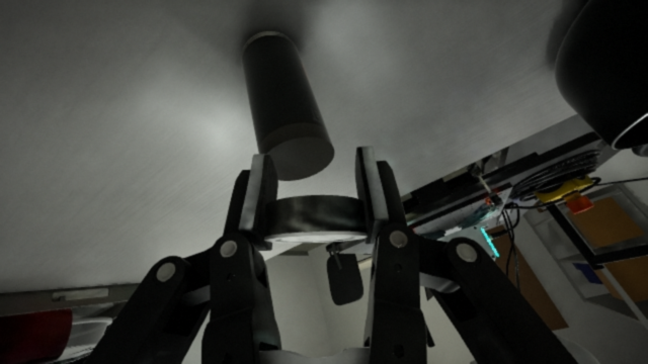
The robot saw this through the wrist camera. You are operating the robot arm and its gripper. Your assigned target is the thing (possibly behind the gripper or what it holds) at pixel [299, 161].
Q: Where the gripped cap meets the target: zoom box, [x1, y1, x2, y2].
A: [110, 10, 420, 320]
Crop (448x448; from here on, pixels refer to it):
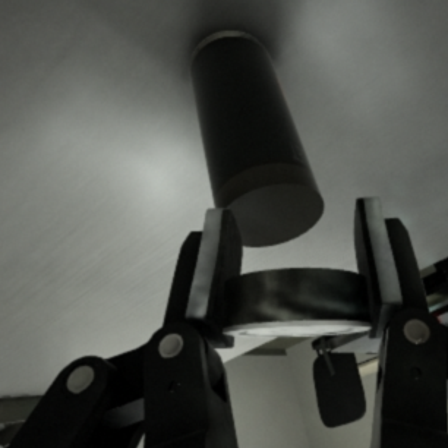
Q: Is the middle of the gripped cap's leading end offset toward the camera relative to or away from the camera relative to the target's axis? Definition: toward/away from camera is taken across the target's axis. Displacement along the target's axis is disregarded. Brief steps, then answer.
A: Leading end at (296, 285), target at (273, 219)
Gap along the axis ≈ 35.3 mm
Pushed straight on, it lands at (268, 188)
Its miss has a component of 30.4 px toward the camera
Scale that way ≈ 1.65 px/mm
Offset = 30.4 / 1.65 = 18.4 mm
Answer: toward
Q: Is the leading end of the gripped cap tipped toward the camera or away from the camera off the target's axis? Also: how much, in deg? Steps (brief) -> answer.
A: If it were straight, the gripped cap would be seen about 69° from end-on
It's seen about 79° from end-on
Its rear end leans 79 - 69 = 10° away from the camera, so its leading end points toward the camera
Answer: toward, 10 degrees
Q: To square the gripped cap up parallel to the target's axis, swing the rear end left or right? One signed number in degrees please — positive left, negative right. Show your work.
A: Leading end at (296, 285)
10 mm back along its center line: (297, 321)
If it were straight, that would be at (306, 318)
The difference has a component of 9.0 px left
At about 3.68 px/mm, that's 9.0 / 3.68 = 2.4 mm
Its rear end leans asin(2.4 / 10) = 14° that way, so its leading end points right
Answer: -14
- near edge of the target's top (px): (263, 186)
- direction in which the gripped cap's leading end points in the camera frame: [-0.04, -0.95, 0.30]
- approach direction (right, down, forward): [-0.27, -0.85, 0.44]
